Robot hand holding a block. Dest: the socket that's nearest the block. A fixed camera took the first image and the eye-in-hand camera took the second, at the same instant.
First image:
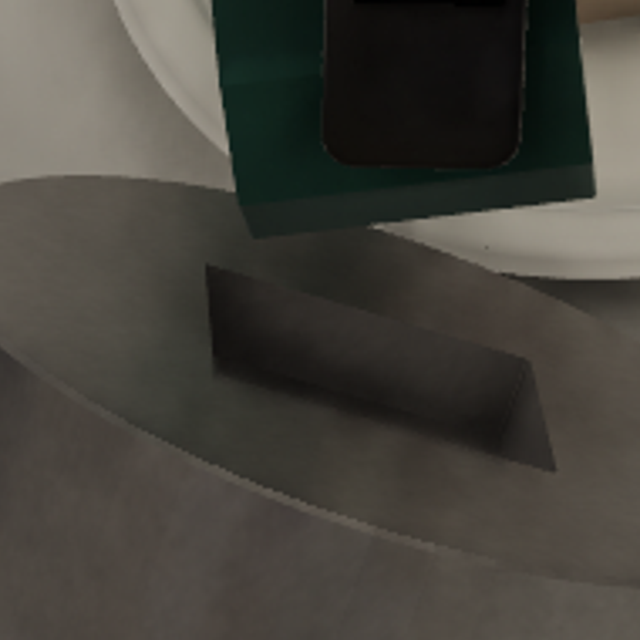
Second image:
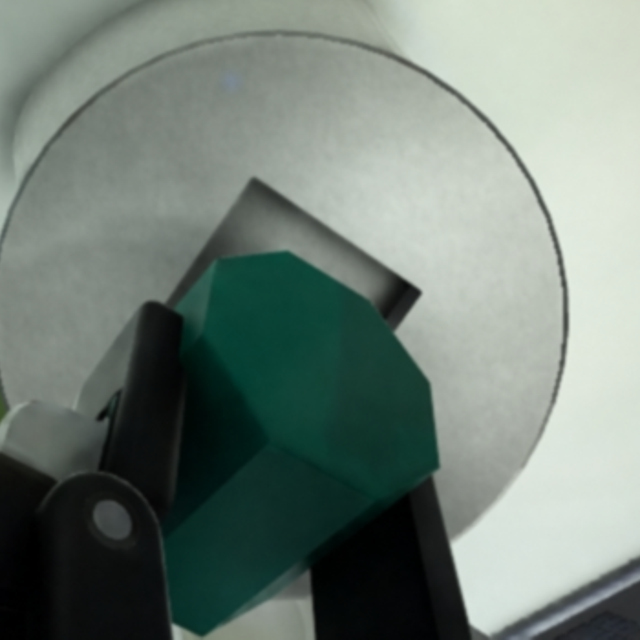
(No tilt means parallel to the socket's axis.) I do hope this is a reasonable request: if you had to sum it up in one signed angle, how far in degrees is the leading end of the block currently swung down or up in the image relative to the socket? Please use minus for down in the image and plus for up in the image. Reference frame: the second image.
+28.3°

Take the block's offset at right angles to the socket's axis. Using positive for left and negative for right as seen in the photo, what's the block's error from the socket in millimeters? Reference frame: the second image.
+3.6 mm

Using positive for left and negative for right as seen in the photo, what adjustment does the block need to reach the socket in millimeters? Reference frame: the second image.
-3.6 mm

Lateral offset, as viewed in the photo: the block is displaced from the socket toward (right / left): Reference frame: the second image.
Left

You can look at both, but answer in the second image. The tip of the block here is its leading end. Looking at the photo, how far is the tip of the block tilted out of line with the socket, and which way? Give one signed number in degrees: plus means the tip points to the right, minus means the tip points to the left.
4.6°

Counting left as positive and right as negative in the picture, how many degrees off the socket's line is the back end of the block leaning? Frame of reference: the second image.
4.6°
